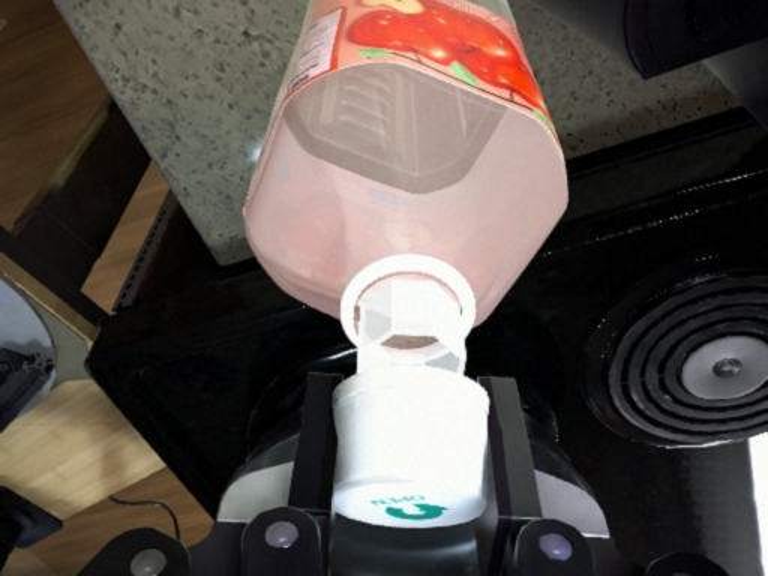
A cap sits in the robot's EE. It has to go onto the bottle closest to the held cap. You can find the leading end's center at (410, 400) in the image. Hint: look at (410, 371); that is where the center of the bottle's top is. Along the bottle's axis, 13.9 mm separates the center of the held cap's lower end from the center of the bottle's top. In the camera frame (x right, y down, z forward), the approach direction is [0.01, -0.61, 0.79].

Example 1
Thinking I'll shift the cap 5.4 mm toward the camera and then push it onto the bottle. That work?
No. That move goes the wrong way. Swing the cap's back end 19° toward the camera, pivoting on its leading end. Move the cap 5.4 mm away from the camera. Then guide it straight on.
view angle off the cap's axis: 65°
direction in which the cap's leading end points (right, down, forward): [0.03, -0.83, 0.55]
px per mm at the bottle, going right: 4.6
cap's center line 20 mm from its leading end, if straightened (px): (412, 482)
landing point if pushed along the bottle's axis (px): (409, 352)
